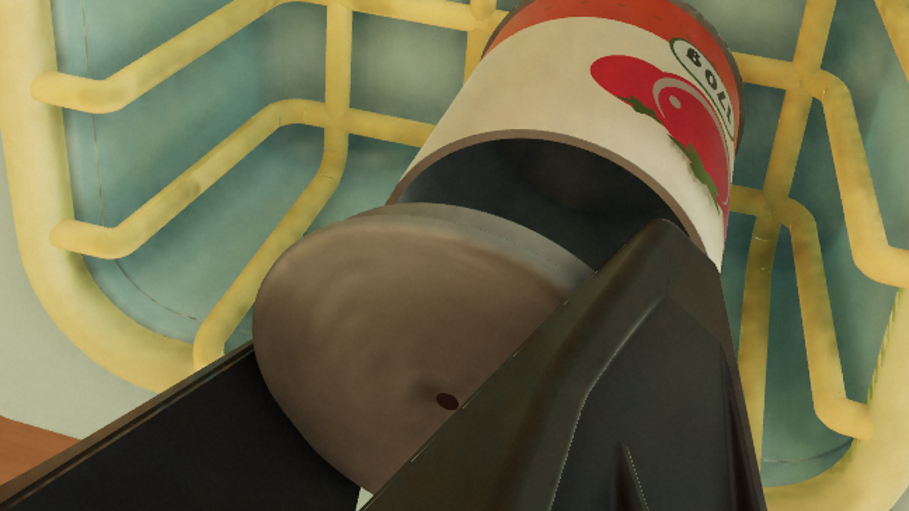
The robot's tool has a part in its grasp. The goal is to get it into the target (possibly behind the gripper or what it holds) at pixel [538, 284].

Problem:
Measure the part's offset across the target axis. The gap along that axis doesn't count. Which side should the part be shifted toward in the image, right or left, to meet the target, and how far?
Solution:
Right, 4.5 mm
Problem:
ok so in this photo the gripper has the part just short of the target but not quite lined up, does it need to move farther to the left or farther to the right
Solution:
farther to the right
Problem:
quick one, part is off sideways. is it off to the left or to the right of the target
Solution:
to the left
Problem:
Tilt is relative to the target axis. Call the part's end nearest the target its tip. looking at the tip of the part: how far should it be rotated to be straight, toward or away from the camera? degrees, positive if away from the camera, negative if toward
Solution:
+9°
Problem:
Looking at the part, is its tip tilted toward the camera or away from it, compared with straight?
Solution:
toward
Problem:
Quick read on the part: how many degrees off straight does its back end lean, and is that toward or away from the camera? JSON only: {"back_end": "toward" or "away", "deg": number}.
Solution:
{"back_end": "away", "deg": 9}
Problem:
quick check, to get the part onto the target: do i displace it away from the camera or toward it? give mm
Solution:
away from the camera, 4.1 mm
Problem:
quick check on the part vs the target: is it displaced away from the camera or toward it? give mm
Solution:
toward the camera, 4.1 mm
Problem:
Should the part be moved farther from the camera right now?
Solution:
Yes
